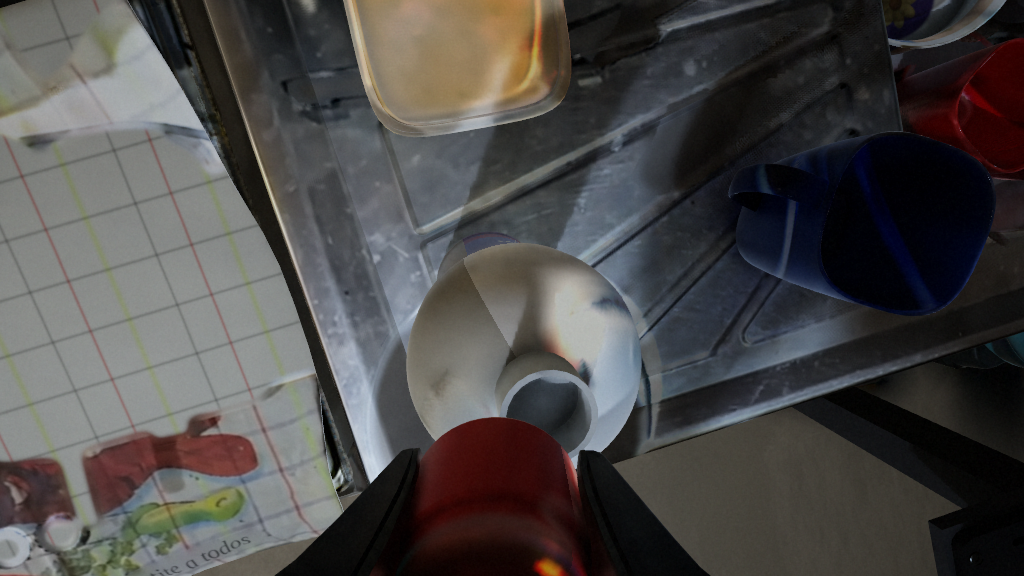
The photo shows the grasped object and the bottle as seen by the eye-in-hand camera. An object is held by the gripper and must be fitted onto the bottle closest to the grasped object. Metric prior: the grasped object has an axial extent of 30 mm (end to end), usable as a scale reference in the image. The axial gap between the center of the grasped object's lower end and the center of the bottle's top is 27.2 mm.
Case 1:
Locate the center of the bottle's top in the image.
(549, 418)
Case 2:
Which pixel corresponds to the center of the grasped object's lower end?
(496, 487)
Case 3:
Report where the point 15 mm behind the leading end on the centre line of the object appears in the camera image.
(494, 547)
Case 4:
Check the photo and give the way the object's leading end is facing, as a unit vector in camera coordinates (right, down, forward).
[-0.01, -0.22, 0.97]
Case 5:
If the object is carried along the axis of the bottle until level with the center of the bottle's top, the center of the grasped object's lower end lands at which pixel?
(487, 426)
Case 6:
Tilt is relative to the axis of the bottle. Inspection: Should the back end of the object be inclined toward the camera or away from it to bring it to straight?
The back end should be inclined 3° toward the camera.
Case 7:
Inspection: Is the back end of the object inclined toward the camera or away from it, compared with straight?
The back end is inclined 3° away from the camera.
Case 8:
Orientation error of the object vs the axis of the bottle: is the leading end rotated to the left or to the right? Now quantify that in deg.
6 deg right
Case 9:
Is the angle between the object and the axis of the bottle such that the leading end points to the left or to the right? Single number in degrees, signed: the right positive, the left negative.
6
